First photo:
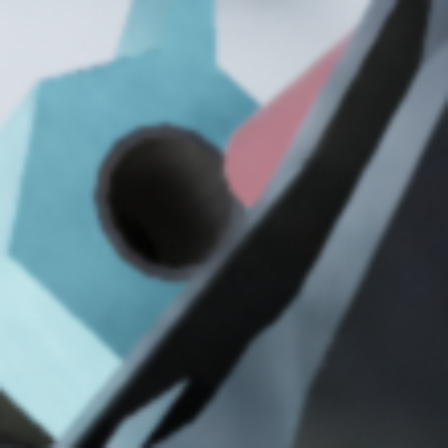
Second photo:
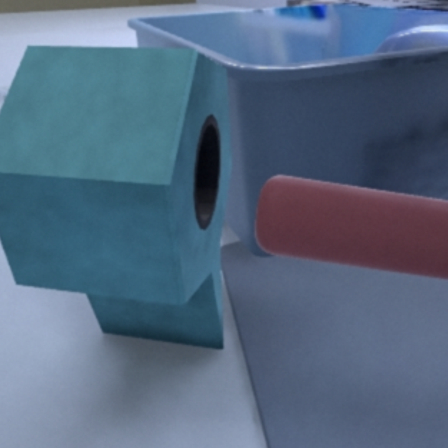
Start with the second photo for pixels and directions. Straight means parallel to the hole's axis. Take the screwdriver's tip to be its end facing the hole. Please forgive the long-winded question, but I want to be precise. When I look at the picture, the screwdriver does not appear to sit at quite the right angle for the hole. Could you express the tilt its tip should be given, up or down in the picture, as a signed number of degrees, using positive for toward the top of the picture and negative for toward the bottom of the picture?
-4°
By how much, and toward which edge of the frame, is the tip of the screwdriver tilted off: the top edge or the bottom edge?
4° toward the top edge
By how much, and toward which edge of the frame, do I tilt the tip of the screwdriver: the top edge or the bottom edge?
4° toward the bottom edge
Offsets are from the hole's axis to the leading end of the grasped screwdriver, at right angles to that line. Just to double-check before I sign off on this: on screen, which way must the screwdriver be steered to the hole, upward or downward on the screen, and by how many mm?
Upward, 5.6 mm
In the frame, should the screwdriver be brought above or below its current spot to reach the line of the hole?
Above
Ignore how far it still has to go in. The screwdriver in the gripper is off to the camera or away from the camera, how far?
To the camera, 5.2 mm.
